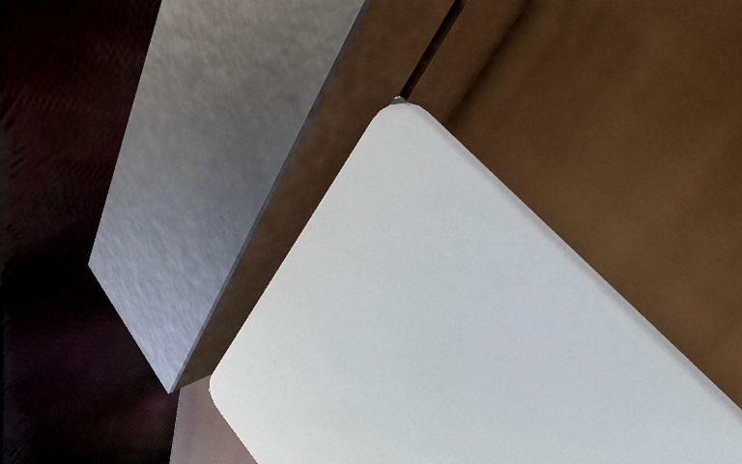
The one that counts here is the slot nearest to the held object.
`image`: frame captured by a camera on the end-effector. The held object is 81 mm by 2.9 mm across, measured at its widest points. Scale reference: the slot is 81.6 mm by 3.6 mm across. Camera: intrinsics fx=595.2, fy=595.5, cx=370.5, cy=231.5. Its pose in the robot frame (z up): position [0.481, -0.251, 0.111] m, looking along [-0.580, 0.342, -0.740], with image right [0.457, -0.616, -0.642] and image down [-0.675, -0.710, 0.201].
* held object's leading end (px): [282, 267]
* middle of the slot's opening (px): [384, 127]
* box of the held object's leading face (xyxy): [206, 102, 391, 381]
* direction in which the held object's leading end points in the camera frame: [-0.65, -0.70, 0.28]
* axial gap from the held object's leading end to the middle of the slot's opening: 8.6 mm
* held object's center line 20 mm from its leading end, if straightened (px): [348, 352]

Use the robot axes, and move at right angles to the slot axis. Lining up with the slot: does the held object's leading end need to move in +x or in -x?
+x

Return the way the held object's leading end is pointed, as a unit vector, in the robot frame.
[0.01, 1.00, 0.07]

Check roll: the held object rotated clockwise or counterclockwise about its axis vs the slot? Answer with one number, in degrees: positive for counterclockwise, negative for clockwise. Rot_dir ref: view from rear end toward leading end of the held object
-3

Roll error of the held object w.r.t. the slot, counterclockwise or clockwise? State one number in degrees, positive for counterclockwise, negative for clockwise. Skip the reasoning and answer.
-3

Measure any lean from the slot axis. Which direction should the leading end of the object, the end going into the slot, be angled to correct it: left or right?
right

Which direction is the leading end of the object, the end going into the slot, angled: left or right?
left

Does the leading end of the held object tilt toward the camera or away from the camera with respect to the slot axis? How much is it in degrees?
toward, 4 degrees

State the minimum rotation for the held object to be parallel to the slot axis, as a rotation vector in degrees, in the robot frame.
[-4, 0, 1]

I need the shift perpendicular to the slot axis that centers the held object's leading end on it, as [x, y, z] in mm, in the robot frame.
[23.5, 0.0, -20.6]
